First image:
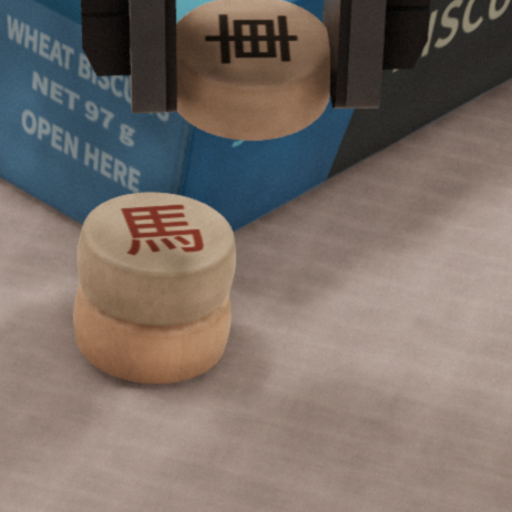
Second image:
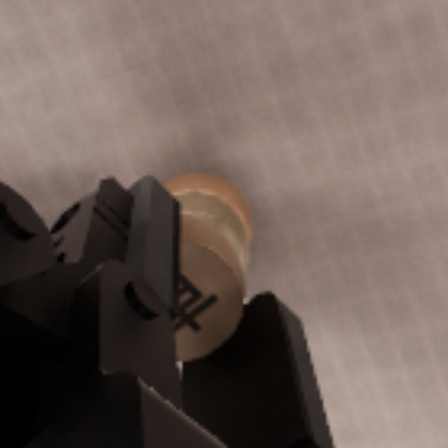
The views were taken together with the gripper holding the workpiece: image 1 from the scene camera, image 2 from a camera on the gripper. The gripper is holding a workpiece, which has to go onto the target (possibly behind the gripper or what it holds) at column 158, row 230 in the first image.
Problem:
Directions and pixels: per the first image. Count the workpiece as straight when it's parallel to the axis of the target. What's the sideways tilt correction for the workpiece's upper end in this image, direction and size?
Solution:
Right, 3°
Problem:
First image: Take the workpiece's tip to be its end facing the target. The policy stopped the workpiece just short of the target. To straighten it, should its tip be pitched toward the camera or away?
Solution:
Its tip should be pitched toward the camera.
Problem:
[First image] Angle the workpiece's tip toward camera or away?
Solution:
toward
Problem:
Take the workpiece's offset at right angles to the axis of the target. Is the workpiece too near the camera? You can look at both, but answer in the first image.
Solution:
Yes
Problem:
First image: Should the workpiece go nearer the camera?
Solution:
No
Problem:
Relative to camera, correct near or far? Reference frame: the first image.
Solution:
Far
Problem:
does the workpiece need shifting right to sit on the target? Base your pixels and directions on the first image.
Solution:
no
